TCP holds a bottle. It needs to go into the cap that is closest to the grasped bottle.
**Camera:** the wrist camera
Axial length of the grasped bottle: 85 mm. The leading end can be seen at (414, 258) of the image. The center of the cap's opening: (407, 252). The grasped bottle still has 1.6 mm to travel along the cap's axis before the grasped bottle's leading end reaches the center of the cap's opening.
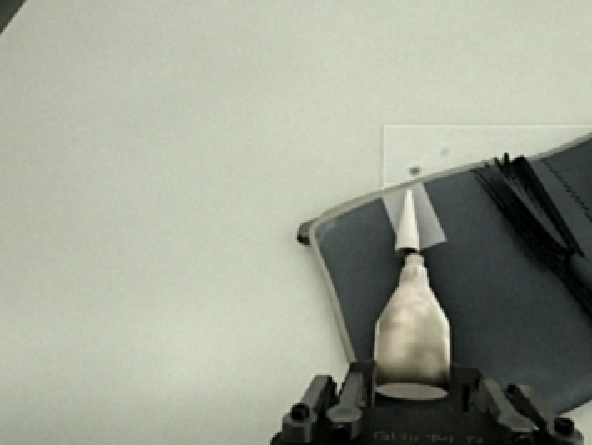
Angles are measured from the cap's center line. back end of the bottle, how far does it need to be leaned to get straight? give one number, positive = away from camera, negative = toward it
+4°
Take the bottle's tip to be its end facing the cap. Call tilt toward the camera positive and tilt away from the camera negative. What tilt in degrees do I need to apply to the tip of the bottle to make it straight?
+4°
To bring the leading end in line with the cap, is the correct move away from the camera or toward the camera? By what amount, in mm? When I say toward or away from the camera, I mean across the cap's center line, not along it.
Can't tell exactly from this view: somewhere between 14.0 mm toward and 4.0 mm toward. I'd look again from closer, or from another side.
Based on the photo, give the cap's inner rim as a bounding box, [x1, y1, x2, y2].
[397, 247, 417, 257]
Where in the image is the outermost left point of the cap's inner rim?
(397, 252)
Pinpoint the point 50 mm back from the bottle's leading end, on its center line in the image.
(412, 330)
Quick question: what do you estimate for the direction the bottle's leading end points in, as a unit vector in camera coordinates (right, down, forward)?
[0.07, -0.83, 0.56]
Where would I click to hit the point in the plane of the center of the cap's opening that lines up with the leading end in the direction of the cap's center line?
(414, 256)
